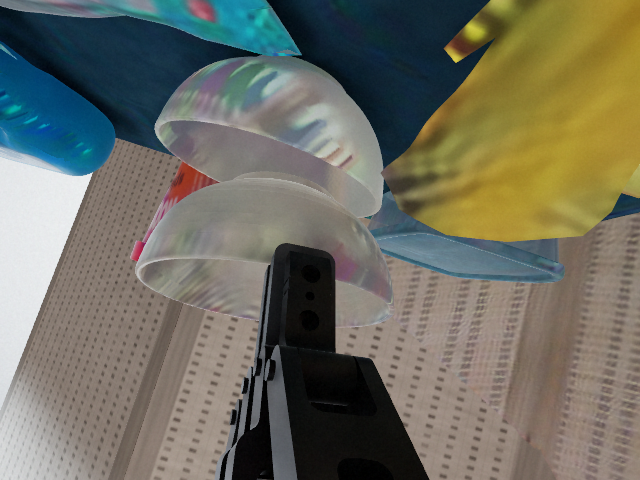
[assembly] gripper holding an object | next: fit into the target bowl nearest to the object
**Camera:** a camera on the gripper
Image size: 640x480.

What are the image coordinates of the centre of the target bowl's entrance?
(270, 177)
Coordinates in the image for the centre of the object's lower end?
(284, 198)
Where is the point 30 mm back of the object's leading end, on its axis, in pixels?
(274, 250)
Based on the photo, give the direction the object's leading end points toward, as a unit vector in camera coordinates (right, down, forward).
[0.14, -0.92, 0.38]
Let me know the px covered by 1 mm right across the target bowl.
1.9
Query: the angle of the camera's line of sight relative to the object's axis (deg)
63 deg
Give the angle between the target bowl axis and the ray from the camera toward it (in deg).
76 deg
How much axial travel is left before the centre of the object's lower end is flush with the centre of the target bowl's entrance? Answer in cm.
0.94 cm
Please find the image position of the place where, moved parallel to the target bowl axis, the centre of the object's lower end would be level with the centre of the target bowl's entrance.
(289, 182)
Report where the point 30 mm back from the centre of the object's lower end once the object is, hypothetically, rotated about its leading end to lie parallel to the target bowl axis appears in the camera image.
(267, 252)
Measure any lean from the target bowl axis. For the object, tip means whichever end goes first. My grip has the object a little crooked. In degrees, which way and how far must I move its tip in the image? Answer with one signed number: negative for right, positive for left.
-5°
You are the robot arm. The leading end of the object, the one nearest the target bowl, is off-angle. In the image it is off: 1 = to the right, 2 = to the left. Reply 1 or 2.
2
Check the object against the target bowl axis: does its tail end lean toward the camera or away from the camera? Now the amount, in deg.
Toward, 15 deg
